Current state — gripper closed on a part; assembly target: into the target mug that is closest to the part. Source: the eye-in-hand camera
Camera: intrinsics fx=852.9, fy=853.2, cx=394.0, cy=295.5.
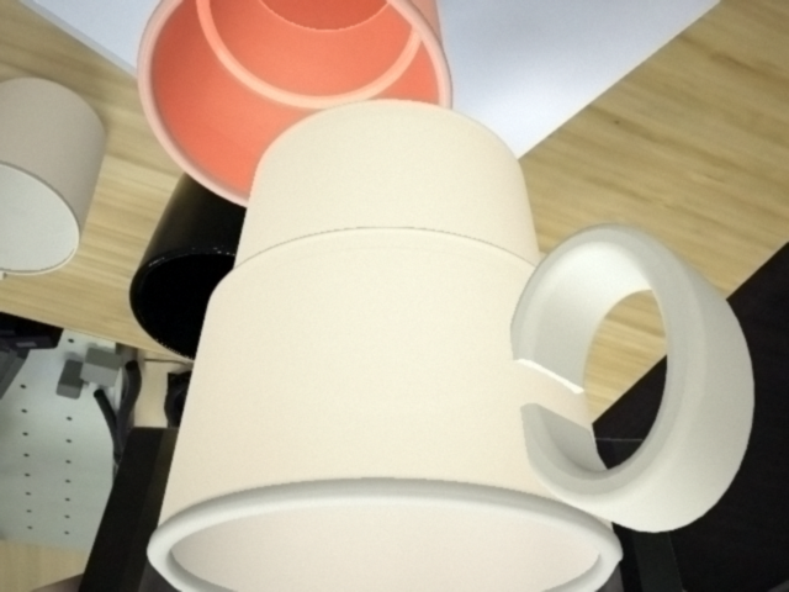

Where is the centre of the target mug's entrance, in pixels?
[295, 104]

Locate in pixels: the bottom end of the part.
[389, 190]

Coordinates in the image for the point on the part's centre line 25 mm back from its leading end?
[388, 312]

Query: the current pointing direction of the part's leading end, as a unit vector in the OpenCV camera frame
[0.01, -0.85, 0.53]

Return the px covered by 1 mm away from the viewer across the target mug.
4.2

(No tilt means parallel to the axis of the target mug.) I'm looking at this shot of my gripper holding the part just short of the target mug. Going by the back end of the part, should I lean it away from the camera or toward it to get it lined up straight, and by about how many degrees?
Toward the camera, 9.9°

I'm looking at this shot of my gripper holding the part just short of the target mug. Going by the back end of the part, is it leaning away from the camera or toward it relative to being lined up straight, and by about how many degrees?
Away from the camera, 9.9°

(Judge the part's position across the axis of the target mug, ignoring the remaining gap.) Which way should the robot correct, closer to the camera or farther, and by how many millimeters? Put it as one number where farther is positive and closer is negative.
+3.9 mm

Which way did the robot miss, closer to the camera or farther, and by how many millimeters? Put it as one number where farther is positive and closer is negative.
-3.9 mm

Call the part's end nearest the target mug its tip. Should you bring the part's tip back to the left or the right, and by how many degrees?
The right, 2.3°

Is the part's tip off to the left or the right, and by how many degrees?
The left, 2.3°
